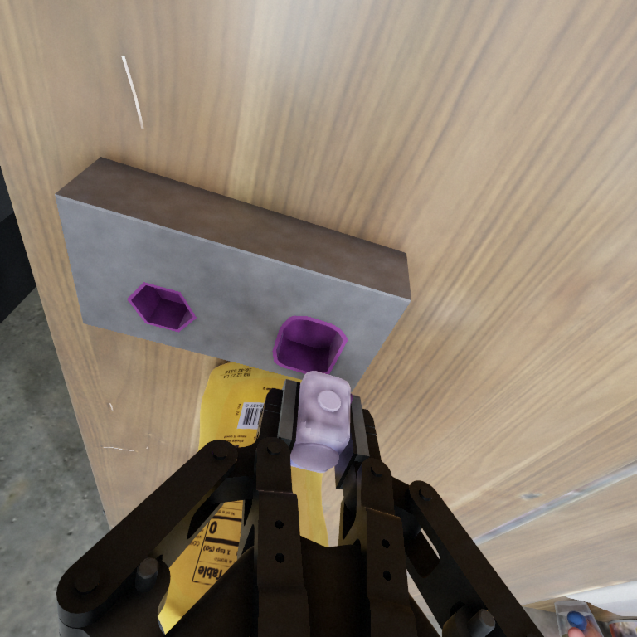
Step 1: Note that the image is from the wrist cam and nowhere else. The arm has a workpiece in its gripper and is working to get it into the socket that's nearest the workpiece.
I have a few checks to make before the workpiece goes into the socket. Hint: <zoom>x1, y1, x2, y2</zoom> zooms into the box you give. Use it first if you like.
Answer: <zoom>220, 260, 430, 470</zoom>
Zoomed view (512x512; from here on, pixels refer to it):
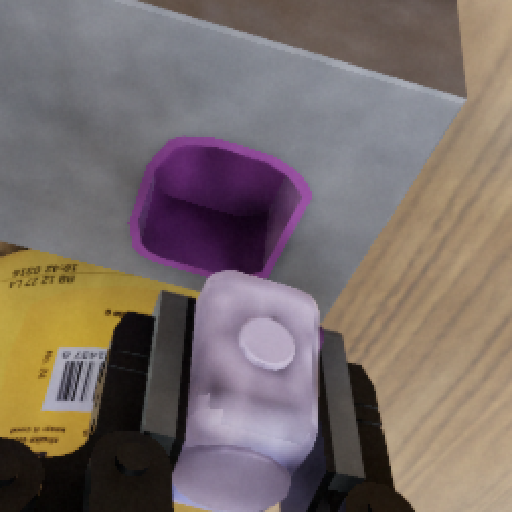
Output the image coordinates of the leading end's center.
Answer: x=243, y=320
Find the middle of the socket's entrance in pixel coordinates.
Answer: x=215, y=214
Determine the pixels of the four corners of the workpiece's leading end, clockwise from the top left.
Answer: x=217, y=260, x=318, y=286, x=267, y=373, x=175, y=351
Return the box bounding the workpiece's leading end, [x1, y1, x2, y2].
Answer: [175, 260, 318, 373]
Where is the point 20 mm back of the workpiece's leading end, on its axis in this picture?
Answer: x=236, y=409
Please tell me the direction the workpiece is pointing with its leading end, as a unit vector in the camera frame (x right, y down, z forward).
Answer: [0.07, -0.66, 0.75]
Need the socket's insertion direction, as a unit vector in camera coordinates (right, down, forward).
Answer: [0.10, -0.70, 0.71]
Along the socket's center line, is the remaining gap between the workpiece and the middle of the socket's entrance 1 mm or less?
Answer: no
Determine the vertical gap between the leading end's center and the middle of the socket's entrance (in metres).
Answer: 0.0243 m
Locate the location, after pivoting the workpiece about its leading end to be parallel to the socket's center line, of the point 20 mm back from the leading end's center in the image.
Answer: x=232, y=412
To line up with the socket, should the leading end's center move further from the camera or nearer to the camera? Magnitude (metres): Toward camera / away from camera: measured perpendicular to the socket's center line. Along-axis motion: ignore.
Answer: nearer, 0.0019 m
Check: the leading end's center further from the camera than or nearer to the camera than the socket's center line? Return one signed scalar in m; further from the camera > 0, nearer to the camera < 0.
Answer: 0.0019
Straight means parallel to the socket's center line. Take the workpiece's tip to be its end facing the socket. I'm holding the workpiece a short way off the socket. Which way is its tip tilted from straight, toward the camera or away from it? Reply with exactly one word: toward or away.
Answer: away
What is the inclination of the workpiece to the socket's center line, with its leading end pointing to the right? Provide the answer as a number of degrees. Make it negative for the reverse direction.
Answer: -2
